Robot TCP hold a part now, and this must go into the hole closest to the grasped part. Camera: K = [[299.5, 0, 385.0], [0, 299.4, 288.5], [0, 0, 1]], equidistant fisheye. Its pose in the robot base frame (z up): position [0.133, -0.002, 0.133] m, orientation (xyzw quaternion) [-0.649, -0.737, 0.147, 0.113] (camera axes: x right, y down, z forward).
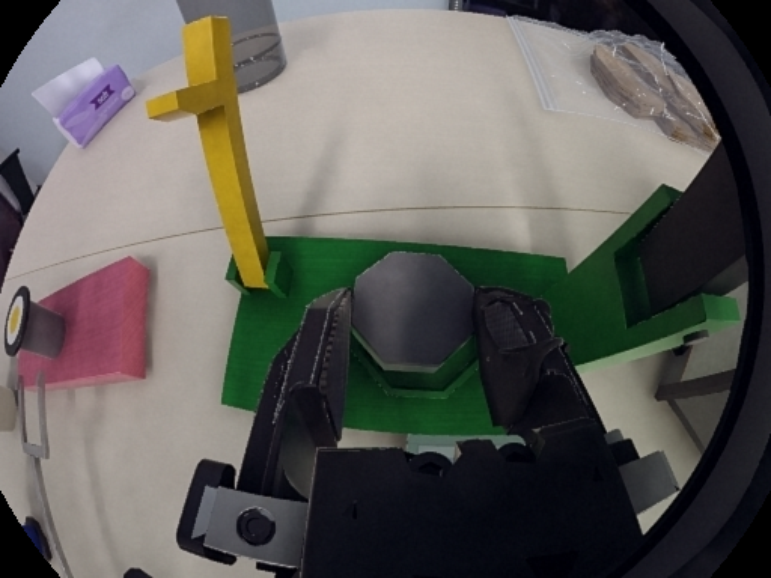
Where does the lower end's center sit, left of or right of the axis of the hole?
Left
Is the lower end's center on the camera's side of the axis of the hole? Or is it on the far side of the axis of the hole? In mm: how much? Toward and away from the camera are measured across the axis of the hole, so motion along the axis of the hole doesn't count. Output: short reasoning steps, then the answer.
Lower end at (411, 316), hole at (421, 329)
Gap along the axis ≈ 4.7 mm
Pushed straight in, it lands at (411, 319)
Its miss has a component of 7.1 px away from the camera
Scale that way ≈ 2.4 px/mm
Offset = 7.1 / 2.4 = 3.0 mm
=> Far side, 3.0 mm
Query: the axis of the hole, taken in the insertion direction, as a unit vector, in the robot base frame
[0.00, 0.00, -1.00]
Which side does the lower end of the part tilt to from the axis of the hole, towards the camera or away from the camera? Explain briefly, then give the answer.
Lower end at (411, 316)
10 mm back along its center line: (414, 305)
If it were straight, that would be at (413, 308)
The difference has a component of 2.5 px away from the camera
At about 2.66 px/mm, that's 2.5 / 2.66 = 0.9 mm
Its back end leans asin(0.9 / 10) = 5° that way, so its lower end points towards the camera
=> Towards
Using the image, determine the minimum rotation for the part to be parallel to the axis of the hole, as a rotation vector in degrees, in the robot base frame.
[1, 5, 0]
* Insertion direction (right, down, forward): [0.02, 0.36, 0.93]
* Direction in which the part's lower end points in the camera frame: [-0.01, 0.45, 0.90]
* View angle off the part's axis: 22°
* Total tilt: 5°
